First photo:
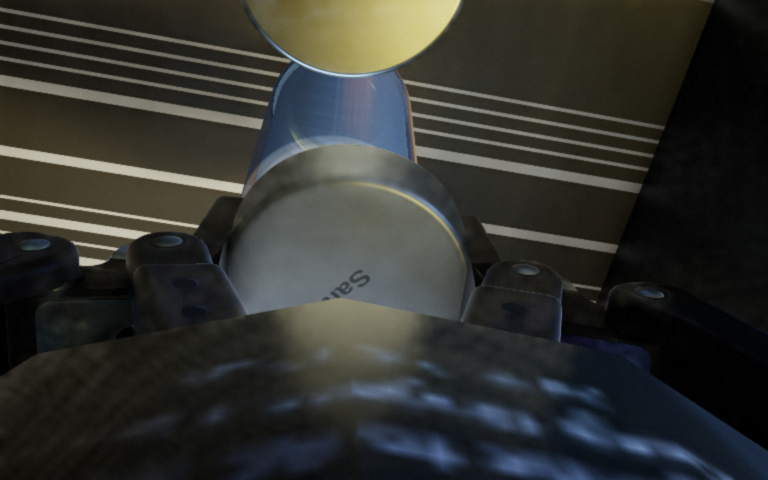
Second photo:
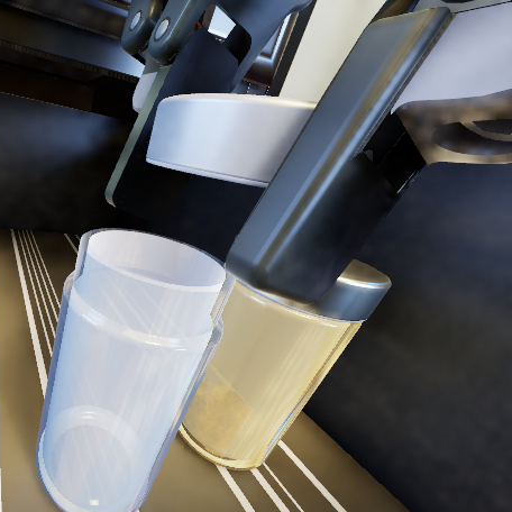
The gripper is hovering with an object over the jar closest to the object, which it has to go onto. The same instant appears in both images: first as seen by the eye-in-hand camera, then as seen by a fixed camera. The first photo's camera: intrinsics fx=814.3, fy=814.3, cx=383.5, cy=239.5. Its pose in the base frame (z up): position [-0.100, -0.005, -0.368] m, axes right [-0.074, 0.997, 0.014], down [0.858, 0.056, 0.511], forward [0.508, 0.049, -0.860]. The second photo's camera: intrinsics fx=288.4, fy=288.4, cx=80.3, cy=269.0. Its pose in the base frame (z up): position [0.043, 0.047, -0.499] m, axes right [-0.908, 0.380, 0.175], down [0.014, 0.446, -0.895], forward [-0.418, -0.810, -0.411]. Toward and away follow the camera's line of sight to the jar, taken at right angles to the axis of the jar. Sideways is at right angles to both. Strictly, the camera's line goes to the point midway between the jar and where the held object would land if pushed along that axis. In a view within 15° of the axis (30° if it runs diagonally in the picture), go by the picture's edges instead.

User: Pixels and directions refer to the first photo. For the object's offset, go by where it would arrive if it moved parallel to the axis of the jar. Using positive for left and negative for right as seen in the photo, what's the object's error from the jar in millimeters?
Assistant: -4.1 mm
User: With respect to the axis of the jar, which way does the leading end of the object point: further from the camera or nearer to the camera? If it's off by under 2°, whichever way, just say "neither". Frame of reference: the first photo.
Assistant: neither
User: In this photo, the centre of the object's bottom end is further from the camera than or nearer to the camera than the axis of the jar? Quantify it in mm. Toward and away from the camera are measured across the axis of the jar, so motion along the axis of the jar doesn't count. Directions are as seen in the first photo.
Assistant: Nearer, 14.0 mm
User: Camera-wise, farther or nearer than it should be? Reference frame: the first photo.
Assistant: Nearer
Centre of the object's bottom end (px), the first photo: (349, 248)
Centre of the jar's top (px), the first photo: (330, 225)
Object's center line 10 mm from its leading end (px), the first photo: (347, 278)
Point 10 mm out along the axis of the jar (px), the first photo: (328, 247)
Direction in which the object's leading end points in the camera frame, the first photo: [-0.01, -0.53, 0.85]
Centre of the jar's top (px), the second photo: (143, 291)
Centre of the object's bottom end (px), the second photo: (239, 177)
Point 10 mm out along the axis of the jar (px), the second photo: (153, 258)
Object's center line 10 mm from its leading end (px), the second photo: (256, 130)
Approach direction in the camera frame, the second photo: [-0.17, 0.89, 0.41]
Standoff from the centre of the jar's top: 32.8 mm
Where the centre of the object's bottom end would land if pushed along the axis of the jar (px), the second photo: (192, 297)
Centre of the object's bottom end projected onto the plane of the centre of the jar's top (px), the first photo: (352, 172)
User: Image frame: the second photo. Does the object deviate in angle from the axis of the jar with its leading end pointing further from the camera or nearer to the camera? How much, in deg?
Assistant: Further, 1°
